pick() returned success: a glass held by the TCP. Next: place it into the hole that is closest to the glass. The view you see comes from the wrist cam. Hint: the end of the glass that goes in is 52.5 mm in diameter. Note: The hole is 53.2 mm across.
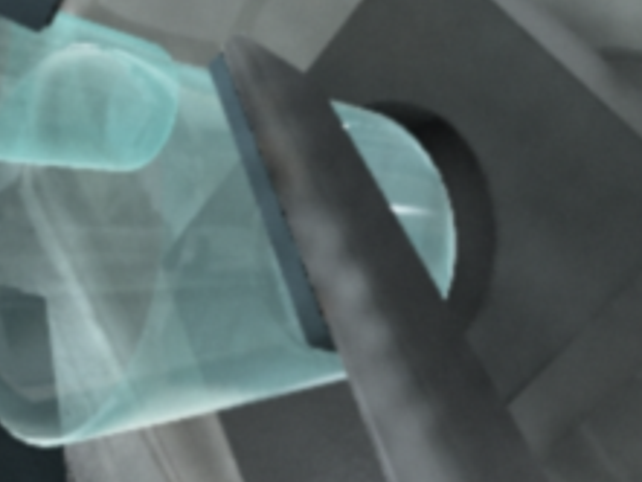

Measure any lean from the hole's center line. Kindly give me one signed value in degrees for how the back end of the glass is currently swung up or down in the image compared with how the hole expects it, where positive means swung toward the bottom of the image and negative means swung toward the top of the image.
+3°
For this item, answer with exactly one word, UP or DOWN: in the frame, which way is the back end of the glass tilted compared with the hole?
DOWN
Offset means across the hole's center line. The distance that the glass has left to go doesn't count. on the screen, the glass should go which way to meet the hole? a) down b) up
b
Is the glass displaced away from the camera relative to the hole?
Yes
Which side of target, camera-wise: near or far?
Far.
